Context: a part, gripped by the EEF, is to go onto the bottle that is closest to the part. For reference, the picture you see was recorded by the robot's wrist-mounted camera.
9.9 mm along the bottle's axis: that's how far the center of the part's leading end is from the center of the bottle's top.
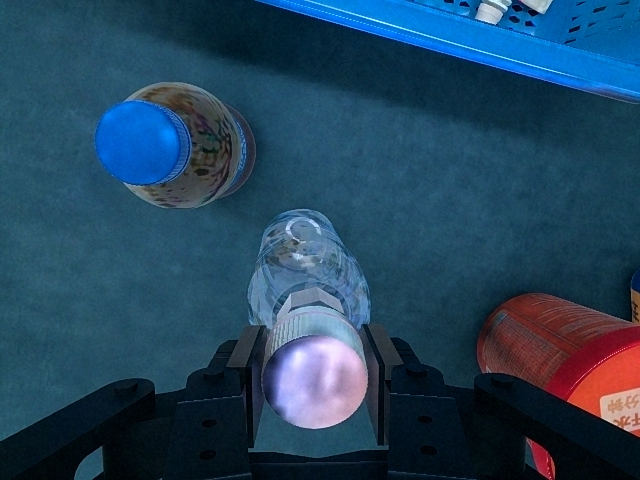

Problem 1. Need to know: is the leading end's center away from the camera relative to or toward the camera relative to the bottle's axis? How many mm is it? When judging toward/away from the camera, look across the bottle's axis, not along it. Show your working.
Leading end at [314, 350], bottle at [313, 336]
Gap along the axis ≈ 9.9 mm
Pushed straight on, it lands at [312, 338]
Its miss has a component of 2.1 px away from the camera
Scale that way ≈ 2.65 px/mm
Offset = 2.1 / 2.65 = 0.8 mm
Answer: Away, 0.8 mm
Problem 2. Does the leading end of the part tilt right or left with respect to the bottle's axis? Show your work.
Leading end at [314, 350]
20 mm back along its center line: [314, 383]
If it were straight, that would be at [318, 380]
The difference has a component of 4.2 px left
At about 3.45 px/mm, that's 4.2 / 3.45 = 1.2 mm
Its back end leans asin(1.2 / 20) = 3° that way, so its leading end points right
Answer: Right
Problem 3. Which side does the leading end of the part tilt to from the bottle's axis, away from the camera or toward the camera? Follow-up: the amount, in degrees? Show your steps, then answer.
If it were straight, the part would be seen about 25° from end-on
It's seen about 28° from end-on
Its back end leans 28 - 25 = 3° away from the camera, so its leading end points toward the camera
Answer: Toward, 3°
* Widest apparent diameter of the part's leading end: 97 px
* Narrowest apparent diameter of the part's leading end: 88 px
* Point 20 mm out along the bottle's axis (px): [317, 361]
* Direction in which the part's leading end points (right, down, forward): [-0.02, -0.24, 0.97]
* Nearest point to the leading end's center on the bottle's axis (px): [315, 348]
